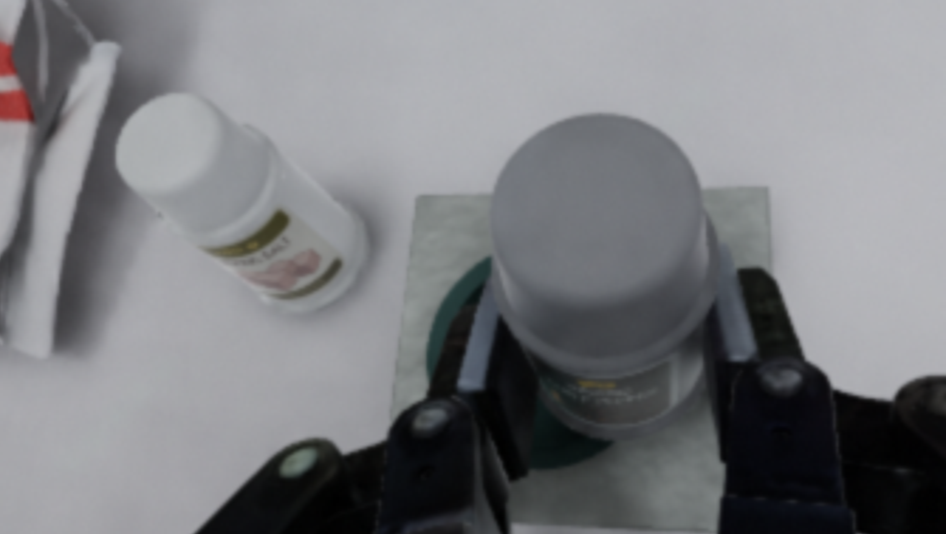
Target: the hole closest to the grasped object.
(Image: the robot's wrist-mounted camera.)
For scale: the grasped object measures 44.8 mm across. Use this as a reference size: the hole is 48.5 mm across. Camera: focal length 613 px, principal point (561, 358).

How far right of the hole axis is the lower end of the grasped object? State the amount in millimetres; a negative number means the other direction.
18

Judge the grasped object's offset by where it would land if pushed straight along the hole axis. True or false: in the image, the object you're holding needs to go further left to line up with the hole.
True

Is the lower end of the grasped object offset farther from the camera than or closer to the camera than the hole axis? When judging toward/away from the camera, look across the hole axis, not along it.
closer

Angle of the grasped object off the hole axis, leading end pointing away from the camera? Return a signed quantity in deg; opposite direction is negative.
-1
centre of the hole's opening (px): (539, 349)
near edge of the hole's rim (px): (572, 441)
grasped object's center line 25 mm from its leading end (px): (612, 312)
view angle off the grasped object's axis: 17 deg
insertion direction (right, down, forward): [0.13, 0.26, 0.96]
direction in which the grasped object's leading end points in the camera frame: [0.14, 0.28, 0.95]
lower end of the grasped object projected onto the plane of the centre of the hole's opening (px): (618, 351)
